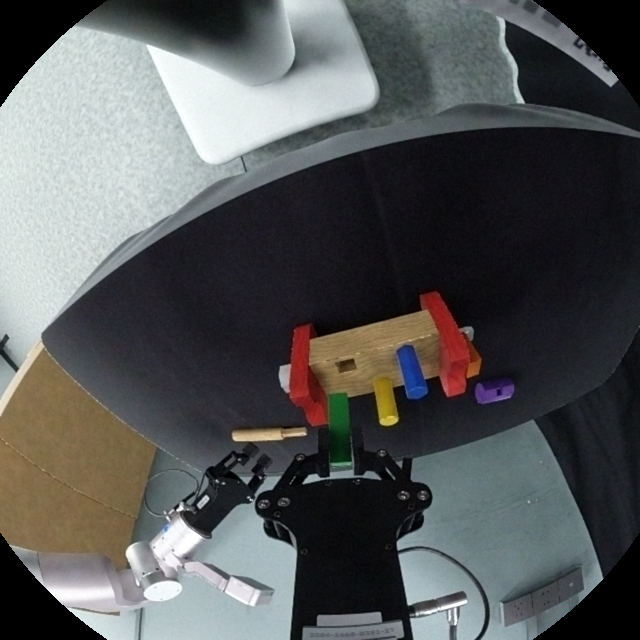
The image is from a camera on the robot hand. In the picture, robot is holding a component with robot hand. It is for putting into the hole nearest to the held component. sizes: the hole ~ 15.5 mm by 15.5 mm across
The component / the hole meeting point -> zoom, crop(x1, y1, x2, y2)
crop(270, 340, 420, 490)
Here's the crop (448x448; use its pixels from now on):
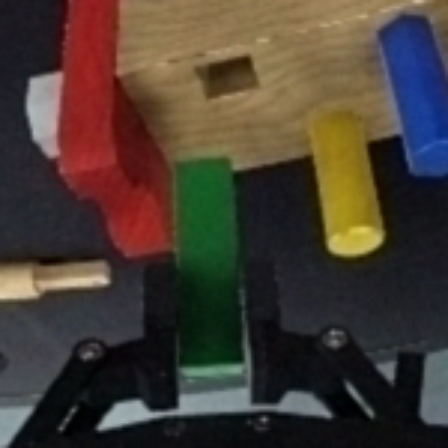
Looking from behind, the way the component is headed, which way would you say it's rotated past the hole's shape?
Clockwise.
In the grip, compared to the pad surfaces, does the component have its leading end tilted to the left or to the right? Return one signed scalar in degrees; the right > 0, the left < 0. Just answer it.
0.0
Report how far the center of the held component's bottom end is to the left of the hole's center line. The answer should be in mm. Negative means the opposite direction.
8.6
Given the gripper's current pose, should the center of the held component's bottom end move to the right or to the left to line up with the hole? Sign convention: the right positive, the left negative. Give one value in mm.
8.6
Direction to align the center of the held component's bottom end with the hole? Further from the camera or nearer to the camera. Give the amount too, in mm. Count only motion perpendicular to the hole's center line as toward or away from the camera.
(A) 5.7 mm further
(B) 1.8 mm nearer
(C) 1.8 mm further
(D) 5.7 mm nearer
D
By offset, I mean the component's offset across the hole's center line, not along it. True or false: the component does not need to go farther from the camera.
True
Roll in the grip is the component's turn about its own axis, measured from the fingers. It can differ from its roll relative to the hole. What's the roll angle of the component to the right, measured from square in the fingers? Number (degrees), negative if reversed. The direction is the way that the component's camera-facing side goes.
-2.4
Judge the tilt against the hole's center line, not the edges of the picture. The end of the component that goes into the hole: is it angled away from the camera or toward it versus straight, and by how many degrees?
Toward the camera, 11.1°
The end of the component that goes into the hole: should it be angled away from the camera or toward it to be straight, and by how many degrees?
Away from the camera, 11.1°
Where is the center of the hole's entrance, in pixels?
[229, 78]
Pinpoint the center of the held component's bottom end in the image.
[202, 167]
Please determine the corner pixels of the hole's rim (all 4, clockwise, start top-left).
[194, 67], [249, 54], [262, 89], [209, 100]
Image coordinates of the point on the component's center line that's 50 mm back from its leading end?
[212, 355]
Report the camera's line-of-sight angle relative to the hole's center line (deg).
50.2°
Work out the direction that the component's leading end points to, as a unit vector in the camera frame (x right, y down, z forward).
[-0.02, -0.78, 0.63]
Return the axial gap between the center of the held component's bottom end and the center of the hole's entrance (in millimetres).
25.2 mm
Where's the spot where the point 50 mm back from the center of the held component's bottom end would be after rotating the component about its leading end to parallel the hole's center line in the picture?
[210, 345]
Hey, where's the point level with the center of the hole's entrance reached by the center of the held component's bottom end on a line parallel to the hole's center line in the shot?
[199, 93]
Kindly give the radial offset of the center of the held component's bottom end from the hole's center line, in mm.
10.4 mm
